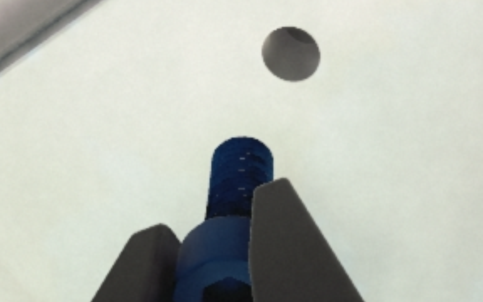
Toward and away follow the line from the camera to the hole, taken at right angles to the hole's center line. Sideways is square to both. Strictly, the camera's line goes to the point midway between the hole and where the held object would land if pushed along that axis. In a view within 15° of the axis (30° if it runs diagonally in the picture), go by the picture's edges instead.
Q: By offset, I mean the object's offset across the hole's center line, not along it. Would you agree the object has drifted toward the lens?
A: No
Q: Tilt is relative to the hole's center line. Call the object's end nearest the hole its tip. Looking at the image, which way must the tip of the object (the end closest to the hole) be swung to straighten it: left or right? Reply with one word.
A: right
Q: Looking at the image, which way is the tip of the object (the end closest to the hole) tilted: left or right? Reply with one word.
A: left
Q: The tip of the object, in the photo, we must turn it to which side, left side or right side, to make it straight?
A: right
